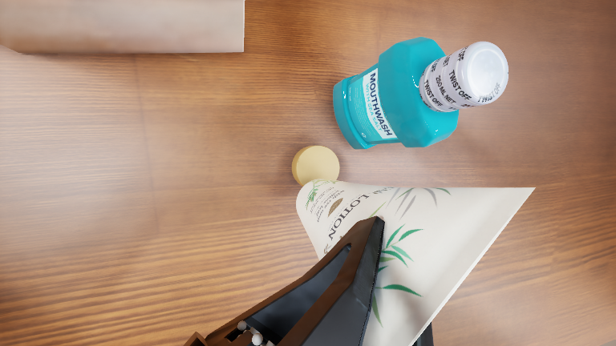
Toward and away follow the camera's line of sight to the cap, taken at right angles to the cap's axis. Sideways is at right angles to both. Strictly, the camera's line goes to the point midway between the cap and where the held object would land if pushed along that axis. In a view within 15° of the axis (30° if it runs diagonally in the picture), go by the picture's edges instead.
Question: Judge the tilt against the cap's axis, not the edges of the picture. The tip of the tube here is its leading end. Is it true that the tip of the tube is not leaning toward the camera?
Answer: Yes
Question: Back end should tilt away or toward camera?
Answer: away
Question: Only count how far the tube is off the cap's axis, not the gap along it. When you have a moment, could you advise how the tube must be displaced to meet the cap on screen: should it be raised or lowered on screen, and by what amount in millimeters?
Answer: Raised, 31.9 mm
